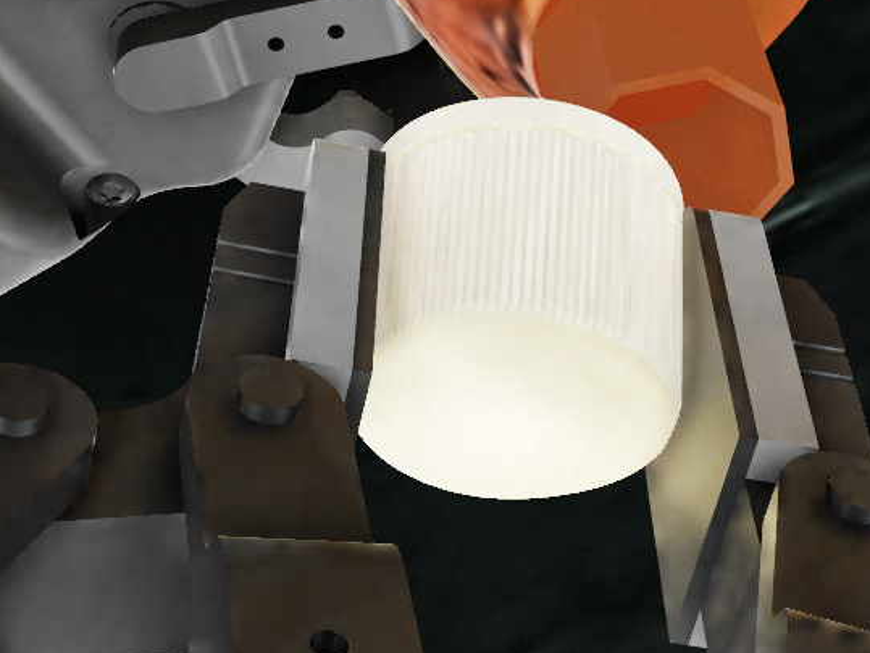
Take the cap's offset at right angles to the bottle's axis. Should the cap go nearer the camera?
No

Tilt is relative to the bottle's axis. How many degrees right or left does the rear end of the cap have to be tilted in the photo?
11° right.

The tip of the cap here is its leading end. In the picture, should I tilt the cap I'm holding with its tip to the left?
Yes

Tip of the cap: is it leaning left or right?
Right.

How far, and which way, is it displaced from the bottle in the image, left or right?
15 mm left

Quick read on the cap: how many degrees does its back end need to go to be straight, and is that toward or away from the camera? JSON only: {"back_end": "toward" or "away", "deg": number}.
{"back_end": "toward", "deg": 11}
